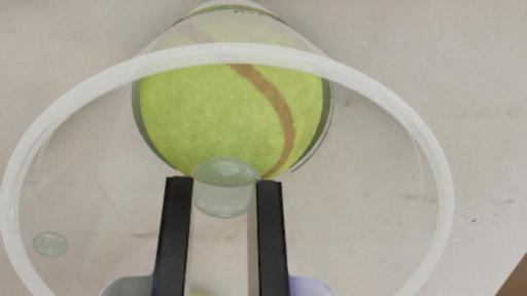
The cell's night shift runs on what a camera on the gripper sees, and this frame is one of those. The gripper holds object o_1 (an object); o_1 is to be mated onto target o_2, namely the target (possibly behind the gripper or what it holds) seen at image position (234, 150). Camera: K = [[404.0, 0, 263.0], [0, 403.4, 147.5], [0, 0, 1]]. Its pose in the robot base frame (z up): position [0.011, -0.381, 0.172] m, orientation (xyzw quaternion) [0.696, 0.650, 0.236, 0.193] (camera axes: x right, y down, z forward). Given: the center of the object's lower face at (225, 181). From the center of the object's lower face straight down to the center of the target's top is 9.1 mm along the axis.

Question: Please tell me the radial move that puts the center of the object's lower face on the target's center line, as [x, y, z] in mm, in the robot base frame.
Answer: [-4.4, 3.2, 0.0]

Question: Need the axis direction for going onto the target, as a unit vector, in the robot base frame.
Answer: [0.00, 0.00, -1.00]

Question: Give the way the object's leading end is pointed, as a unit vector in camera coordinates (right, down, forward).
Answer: [-0.08, -0.57, 0.82]

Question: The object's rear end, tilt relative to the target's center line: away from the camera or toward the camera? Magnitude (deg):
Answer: 1° toward

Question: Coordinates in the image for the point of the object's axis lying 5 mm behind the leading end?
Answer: (225, 193)

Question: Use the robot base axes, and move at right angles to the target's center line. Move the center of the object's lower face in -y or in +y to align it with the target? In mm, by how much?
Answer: 3.2 mm +y

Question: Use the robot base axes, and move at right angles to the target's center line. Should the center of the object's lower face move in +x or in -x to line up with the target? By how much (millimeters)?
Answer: 4.4 mm -x

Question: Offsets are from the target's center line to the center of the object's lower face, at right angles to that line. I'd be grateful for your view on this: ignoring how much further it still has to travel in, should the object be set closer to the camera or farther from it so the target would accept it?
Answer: closer

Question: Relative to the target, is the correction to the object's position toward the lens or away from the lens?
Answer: Toward the lens

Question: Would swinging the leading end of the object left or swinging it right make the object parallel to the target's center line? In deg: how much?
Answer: 0°

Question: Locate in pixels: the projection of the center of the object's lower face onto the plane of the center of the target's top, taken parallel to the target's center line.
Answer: (225, 162)
